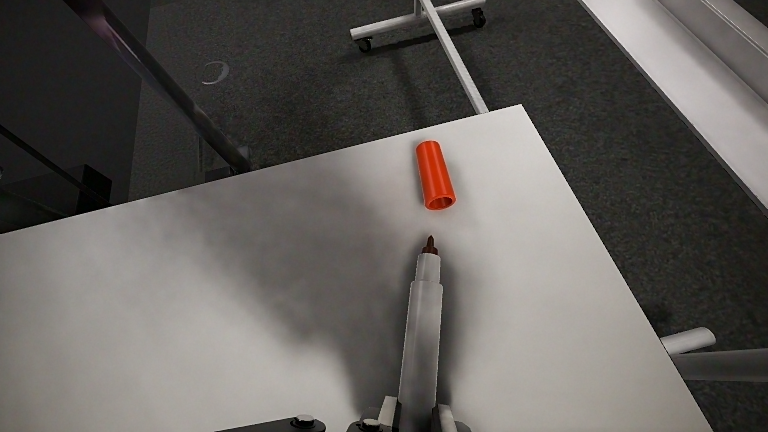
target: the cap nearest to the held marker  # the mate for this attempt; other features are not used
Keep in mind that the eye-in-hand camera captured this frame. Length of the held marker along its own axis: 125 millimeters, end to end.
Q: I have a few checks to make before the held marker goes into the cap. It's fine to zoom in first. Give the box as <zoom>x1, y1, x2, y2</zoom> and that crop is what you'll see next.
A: <zoom>340, 160, 470, 290</zoom>
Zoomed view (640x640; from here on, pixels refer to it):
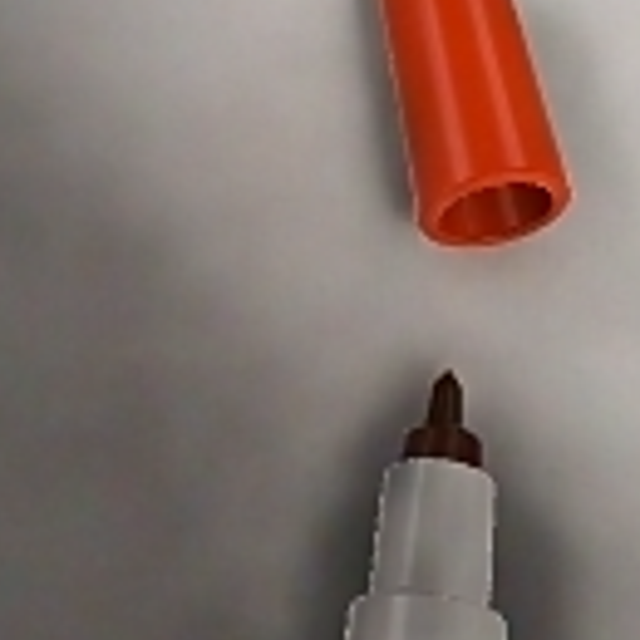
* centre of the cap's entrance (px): (495, 213)
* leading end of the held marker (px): (448, 368)
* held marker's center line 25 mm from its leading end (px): (428, 603)
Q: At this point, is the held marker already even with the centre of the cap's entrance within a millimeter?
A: no
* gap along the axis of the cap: 15.4 mm
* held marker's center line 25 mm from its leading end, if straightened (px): (499, 605)
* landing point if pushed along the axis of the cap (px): (420, 237)
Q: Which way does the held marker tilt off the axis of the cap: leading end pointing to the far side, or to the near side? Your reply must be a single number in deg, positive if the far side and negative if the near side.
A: 5
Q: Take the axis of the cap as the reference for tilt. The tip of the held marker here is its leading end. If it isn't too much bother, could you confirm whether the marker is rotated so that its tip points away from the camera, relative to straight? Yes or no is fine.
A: Yes
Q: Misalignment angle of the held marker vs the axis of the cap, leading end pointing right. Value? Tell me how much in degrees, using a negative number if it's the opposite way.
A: 15
